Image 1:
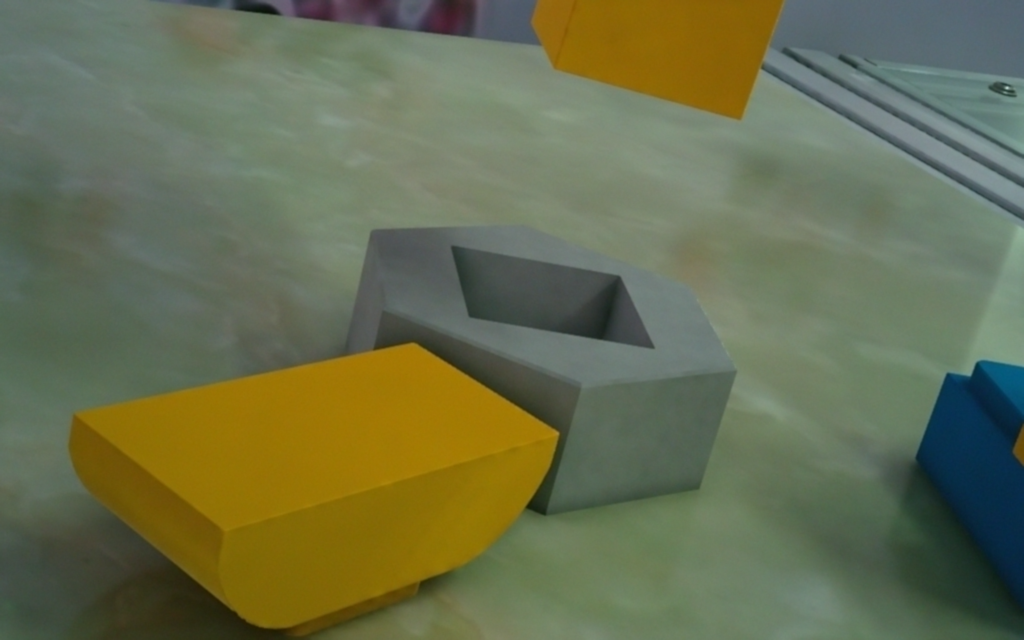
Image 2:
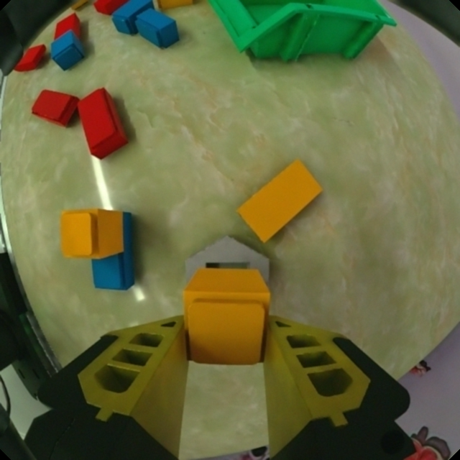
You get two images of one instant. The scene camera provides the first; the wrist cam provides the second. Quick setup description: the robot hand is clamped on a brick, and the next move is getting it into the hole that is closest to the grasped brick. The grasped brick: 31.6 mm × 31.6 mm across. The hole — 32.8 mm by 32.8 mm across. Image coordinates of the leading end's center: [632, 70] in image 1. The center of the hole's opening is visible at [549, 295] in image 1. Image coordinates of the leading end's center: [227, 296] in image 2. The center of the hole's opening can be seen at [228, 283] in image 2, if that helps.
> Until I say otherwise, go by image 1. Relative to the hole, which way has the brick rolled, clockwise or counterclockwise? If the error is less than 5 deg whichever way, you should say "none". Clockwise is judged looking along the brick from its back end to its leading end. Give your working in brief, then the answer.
Across its leading end, its midline runs from [541, 44] to [720, 94]
Matched to the hole, that would run from [541, 45] to [720, 94]
So it's rolled about 2° clockwise
Answer: none
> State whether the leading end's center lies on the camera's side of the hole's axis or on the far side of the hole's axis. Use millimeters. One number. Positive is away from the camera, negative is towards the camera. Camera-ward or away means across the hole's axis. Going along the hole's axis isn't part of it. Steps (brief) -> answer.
Image 1: leading end at [632, 70], hole at [549, 295]
Image 2: leading end at [227, 296], hole at [228, 283]
Let g be the gap along the axis, d the offset away from image 1's camera, and s the offset to the right in image 1
s ≈ 3.6 mm
In image 1 it looks 39.4 mm out along the axis: 0.94 g + 0.35 d = 39.4
In image 2 it looks 6.9 mm out along the axis: 0.28 g + 0.88 d - 0.38 s = 6.9
Solving: g = 43.6 mm, d = -4.5 mm
Answer: -4.5
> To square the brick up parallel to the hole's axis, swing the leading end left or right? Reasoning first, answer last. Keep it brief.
Leading end at [632, 70]
10 mm back along its center line: [651, 12]
If it were straight, that would be at [648, 11]
The difference has a component of 3.3 px right
At about 6.14 px/mm, that's 3.3 / 6.14 = 0.5 mm
Its back end leans asin(0.5 / 10) = 3° that way, so its leading end points left
Answer: right
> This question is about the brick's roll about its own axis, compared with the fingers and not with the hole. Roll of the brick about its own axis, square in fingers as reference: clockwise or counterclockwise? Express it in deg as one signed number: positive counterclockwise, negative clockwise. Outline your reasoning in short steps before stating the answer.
Across its leading end, its midline runs from [541, 44] to [720, 94]
Square in the fingers, that would run from [541, 45] to [720, 94]
So it's rolled about 1° clockwise
Answer: -1
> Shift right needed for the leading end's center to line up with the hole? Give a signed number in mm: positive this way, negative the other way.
-3.6
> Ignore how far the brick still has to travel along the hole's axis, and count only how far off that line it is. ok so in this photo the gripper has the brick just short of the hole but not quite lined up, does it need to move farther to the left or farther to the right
farther to the left
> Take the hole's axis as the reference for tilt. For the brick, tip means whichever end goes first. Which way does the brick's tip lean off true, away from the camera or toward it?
Toward
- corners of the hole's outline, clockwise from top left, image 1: [450, 244], [620, 275], [655, 349], [468, 317]
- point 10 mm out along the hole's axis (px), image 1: [563, 243]
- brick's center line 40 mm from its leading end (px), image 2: [225, 333]
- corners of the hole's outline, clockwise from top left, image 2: [205, 262], [250, 261], [249, 303], [206, 304]
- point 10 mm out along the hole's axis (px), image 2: [228, 287]
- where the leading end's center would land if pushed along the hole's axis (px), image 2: [224, 277]
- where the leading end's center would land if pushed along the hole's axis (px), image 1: [566, 309]
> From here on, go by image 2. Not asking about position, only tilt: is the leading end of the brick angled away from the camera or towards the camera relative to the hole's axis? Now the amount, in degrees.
0 deg
